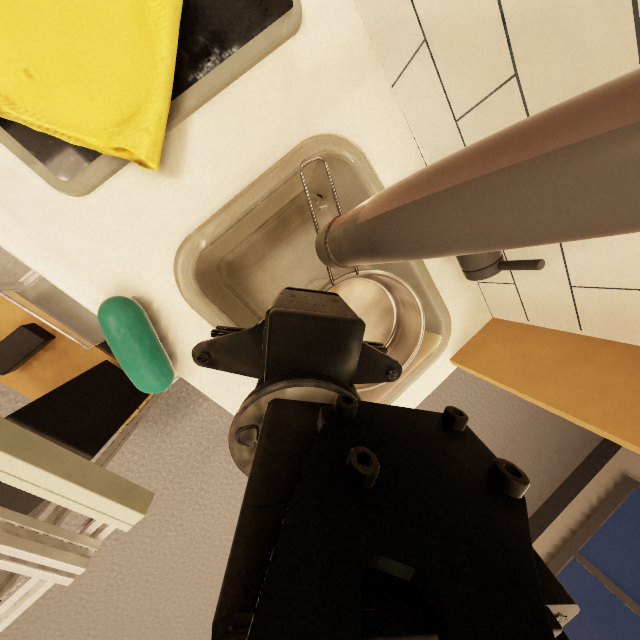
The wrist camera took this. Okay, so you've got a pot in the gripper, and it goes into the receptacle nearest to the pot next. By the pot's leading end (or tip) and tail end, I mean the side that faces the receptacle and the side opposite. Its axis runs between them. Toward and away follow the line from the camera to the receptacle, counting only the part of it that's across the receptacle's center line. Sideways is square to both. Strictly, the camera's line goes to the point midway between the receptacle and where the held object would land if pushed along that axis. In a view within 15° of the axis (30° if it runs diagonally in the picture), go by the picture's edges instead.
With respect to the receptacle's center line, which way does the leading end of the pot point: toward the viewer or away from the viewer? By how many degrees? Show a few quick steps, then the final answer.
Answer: If it were straight, the pot would be seen about 29° from end-on
It's seen about 28° from end-on
Its tail end leans 29 - 28 = 1° toward the viewer, so its leading end points away from the viewer
=> 1° away
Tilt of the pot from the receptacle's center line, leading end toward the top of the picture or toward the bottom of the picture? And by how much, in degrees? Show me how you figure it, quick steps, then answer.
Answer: Leading end at (351, 323)
30 mm back along its center line: (364, 338)
If it were straight, that would be at (369, 333)
The difference has a component of 6.0 px toward the bottom of the picture
At about 1.37 px/mm, that's 6.0 / 1.37 = 4.4 mm
Its tail end leans asin(4.4 / 30) = 8° that way, so its leading end points toward the top of the picture
=> 8° up
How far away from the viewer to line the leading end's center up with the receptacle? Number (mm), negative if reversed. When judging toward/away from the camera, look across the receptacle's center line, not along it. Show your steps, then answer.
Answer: Leading end at (351, 323), receptacle at (346, 310)
Gap along the axis ≈ 12.3 mm
Pushed straight in, it lands at (346, 320)
Its miss has a component of 4.7 px away from the viewer
Scale that way ≈ 0.98 px/mm
Offset = 4.7 / 0.98 = 4.8 mm
=> -4.8
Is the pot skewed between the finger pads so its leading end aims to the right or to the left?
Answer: left
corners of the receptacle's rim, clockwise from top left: (171, 269), (341, 130), (454, 335), (349, 435)
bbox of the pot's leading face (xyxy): [303, 274, 396, 366]
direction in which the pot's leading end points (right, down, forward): [-0.18, -0.33, 0.93]
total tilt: 9°
